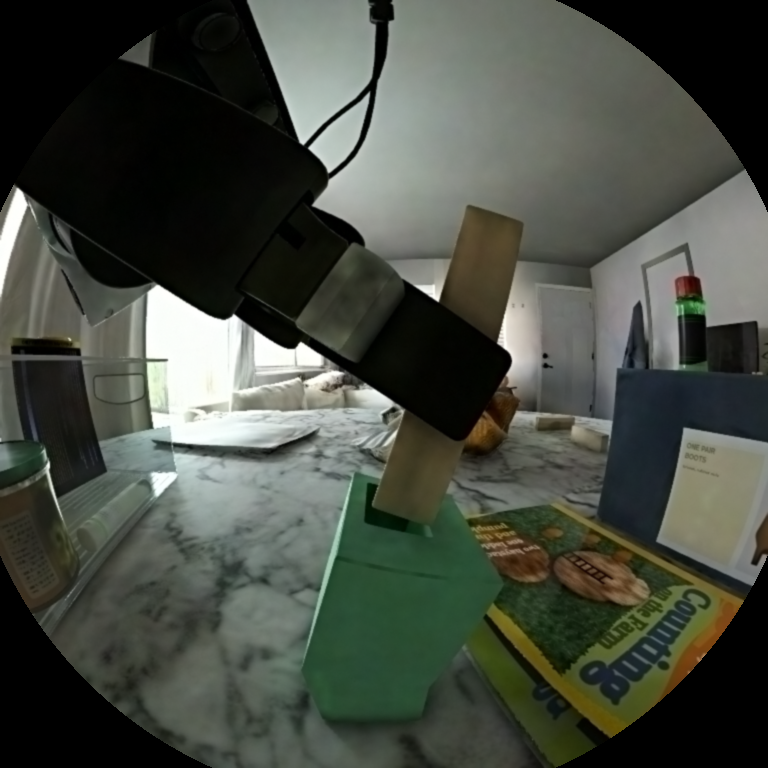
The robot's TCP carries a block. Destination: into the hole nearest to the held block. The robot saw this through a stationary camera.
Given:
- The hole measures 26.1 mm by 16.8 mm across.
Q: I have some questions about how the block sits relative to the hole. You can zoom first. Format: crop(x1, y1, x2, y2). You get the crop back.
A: crop(240, 200, 630, 590)
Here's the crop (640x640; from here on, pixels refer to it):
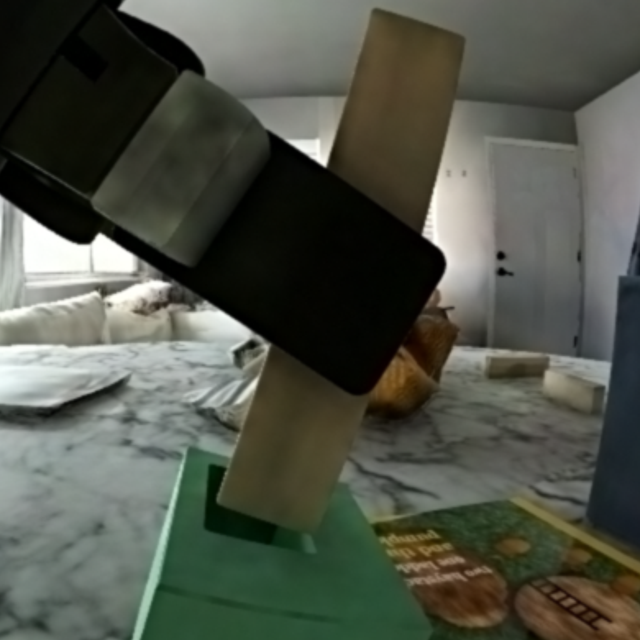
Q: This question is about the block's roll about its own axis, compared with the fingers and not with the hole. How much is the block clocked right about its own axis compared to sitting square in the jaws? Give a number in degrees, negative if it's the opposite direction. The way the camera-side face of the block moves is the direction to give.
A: -8
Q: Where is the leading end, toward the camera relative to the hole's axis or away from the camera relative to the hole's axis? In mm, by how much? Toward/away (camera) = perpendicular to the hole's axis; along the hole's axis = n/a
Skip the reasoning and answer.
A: 0.8 mm away
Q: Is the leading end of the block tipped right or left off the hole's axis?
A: Left
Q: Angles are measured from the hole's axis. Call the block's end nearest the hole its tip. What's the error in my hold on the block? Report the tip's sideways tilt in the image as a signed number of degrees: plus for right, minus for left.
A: -2°
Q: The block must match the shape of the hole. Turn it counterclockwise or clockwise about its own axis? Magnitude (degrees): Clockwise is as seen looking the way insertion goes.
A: 10° counterclockwise
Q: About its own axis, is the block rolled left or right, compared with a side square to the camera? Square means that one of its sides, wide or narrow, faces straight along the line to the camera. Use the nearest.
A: Right
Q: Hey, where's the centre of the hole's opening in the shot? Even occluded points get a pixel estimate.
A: x=255, y=503
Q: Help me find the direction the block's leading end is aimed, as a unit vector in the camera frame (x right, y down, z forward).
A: [-0.31, 0.95, 0.04]
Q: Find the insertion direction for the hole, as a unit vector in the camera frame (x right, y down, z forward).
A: [-0.28, 0.96, 0.03]
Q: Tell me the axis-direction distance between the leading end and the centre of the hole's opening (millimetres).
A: 2.8
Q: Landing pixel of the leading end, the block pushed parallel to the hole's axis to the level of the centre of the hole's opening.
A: x=265, y=505
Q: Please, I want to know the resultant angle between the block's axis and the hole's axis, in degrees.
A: 2
